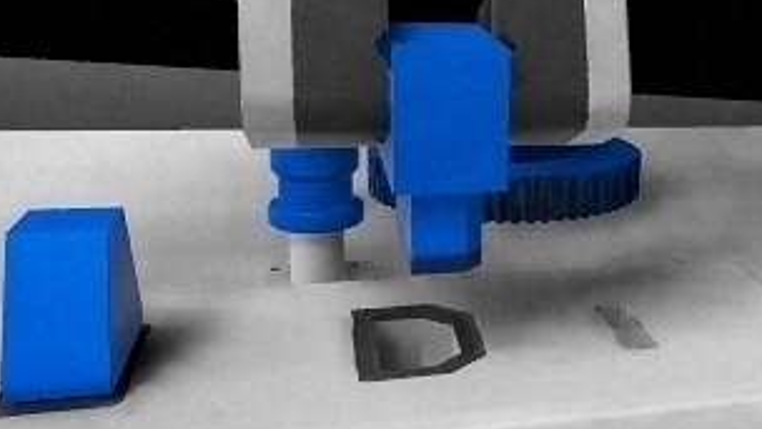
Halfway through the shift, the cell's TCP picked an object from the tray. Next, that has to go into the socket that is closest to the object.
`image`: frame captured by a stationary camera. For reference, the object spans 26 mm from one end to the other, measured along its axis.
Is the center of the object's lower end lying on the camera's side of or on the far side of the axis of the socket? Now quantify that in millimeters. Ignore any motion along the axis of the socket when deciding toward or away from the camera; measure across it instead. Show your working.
Lower end at [438, 249], socket at [417, 338]
Gap along the axis ≈ 12.9 mm
Pushed straight in, it lands at [438, 348]
Its miss has a component of 11.4 px towards the camera
Scale that way ≈ 3.07 px/mm
Offset = 11.4 / 3.07 = 3.7 mm
=> camera's side, 3.7 mm

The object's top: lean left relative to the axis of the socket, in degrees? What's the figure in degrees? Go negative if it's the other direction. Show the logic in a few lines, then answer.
Lower end at [438, 249]
20 mm back along its center line: [439, 86]
If it were straight, that would be at [438, 85]
The difference has a component of 0.2 px right
At about 8.89 px/mm, that's 0.2 / 8.89 = 0.0 mm
Its top leans asin(0.0 / 20) = 0° that way
=> 0

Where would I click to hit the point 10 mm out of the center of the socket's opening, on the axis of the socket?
[417, 263]
